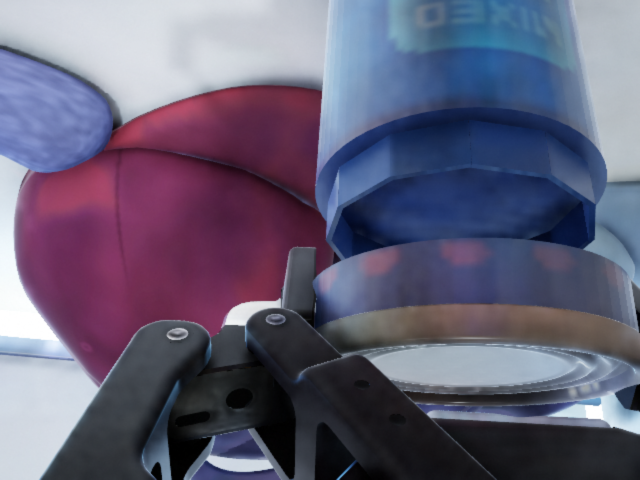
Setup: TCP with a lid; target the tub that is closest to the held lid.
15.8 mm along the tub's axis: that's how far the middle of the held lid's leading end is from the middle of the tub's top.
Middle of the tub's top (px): (455, 240)
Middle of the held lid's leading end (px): (461, 298)
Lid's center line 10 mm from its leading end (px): (463, 339)
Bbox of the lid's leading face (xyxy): [310, 237, 630, 337]
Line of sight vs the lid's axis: 72°
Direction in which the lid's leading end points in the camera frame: [0.05, -0.92, 0.40]
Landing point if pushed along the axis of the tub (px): (458, 240)
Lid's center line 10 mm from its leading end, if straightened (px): (463, 338)

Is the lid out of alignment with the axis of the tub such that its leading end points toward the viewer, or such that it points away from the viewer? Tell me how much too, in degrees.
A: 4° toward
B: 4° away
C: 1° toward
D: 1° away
A
